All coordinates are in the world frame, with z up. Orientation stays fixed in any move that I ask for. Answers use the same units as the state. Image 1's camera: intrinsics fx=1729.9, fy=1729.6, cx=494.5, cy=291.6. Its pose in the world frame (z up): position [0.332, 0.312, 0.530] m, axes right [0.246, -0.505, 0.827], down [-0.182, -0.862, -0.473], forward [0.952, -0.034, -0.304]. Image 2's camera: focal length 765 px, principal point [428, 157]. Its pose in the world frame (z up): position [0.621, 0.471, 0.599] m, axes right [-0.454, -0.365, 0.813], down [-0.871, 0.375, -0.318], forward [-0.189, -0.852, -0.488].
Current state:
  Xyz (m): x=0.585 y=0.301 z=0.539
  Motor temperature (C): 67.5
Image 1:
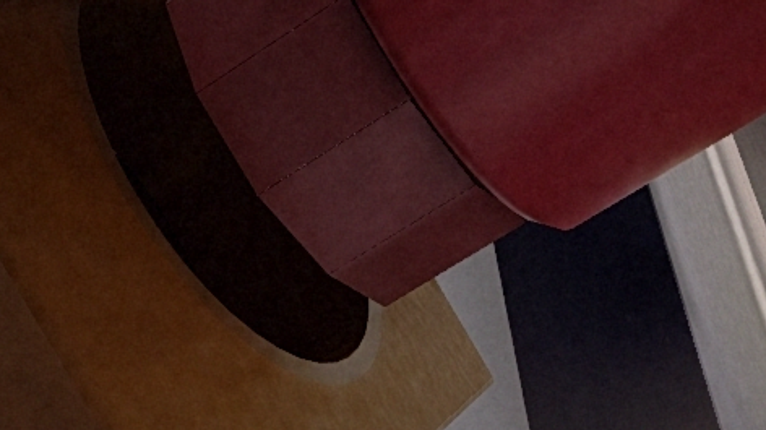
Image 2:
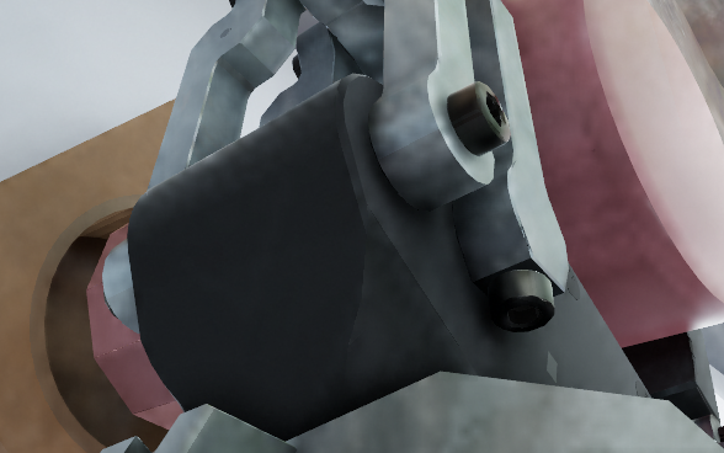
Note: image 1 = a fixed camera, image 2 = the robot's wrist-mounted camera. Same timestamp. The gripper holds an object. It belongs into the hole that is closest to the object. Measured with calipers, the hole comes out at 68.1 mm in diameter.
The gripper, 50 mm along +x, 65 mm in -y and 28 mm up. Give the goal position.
x=0.635 y=0.236 z=0.567
